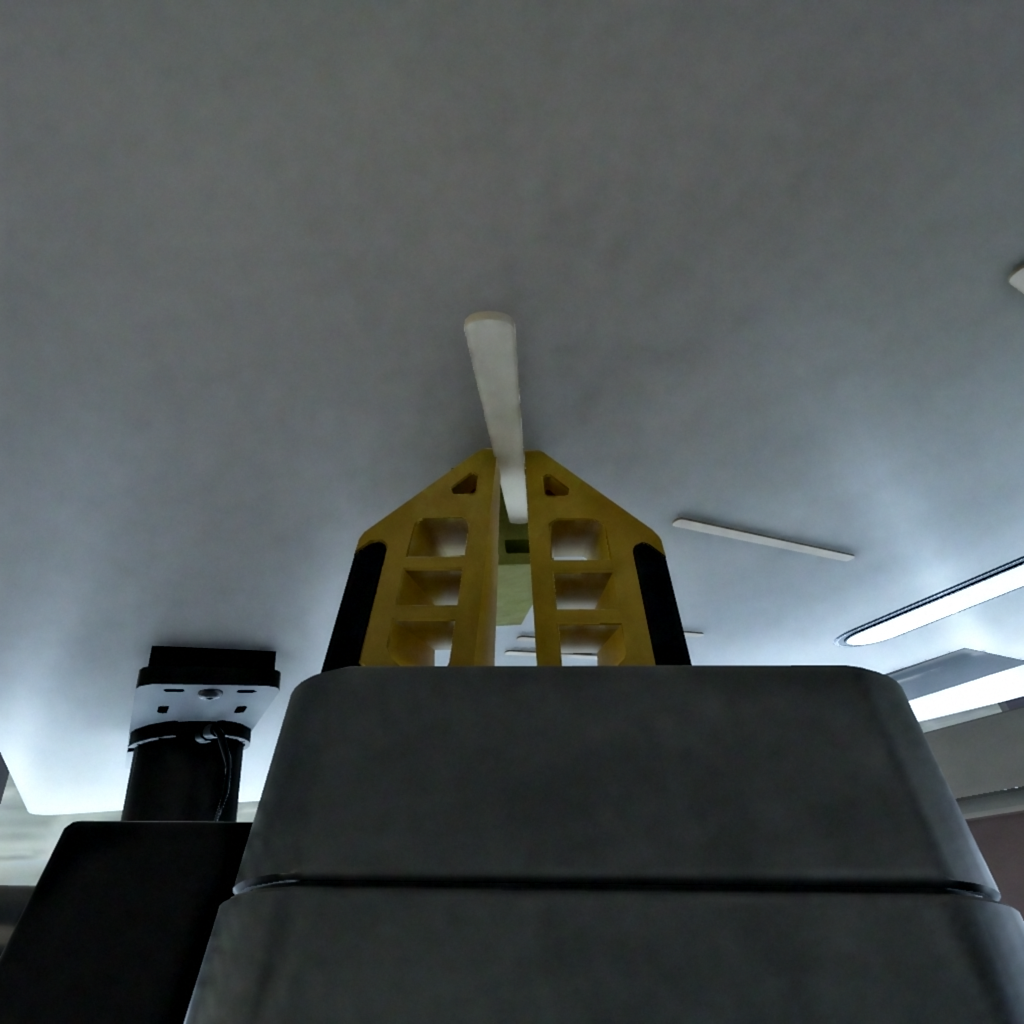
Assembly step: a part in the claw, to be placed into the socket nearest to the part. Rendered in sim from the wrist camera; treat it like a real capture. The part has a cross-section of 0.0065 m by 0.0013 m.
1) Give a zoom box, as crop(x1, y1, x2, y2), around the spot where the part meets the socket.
crop(470, 420, 620, 570)
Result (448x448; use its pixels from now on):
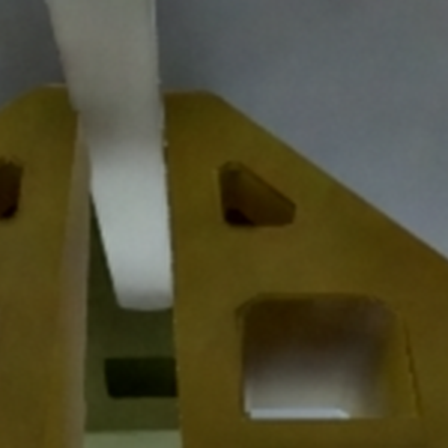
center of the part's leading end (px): (146, 304)
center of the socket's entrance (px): (149, 377)
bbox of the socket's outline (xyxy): [101, 356, 197, 399]
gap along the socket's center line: 2.9 mm
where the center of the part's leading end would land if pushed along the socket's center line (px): (141, 317)
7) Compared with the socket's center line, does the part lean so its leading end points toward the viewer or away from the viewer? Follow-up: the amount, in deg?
away, 26°
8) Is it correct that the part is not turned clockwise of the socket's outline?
No
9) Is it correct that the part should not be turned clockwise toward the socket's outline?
Yes
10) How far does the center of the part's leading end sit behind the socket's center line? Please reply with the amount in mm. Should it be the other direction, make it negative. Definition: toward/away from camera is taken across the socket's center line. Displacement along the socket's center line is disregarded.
+7.4
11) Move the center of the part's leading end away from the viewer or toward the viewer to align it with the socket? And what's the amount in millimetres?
toward, 7.4 mm
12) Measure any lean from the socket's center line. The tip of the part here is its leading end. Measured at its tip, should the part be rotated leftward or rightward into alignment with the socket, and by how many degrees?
Leftward, 5°
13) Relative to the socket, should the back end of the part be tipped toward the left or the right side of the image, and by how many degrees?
Toward the right side, 5 degrees
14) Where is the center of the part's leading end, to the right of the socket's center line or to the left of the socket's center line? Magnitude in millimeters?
left, 3.6 mm
